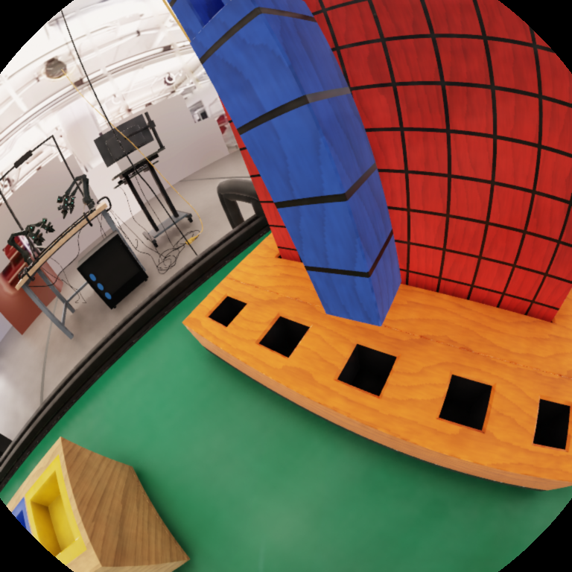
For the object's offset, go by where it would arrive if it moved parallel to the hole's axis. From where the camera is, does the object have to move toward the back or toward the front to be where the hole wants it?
front

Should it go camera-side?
Yes.

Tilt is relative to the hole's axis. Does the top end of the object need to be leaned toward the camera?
Yes

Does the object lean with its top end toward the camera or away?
away

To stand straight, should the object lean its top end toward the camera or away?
toward

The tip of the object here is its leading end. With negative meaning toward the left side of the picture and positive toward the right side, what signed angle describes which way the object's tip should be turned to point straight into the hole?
-8°

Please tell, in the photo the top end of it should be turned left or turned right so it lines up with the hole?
right
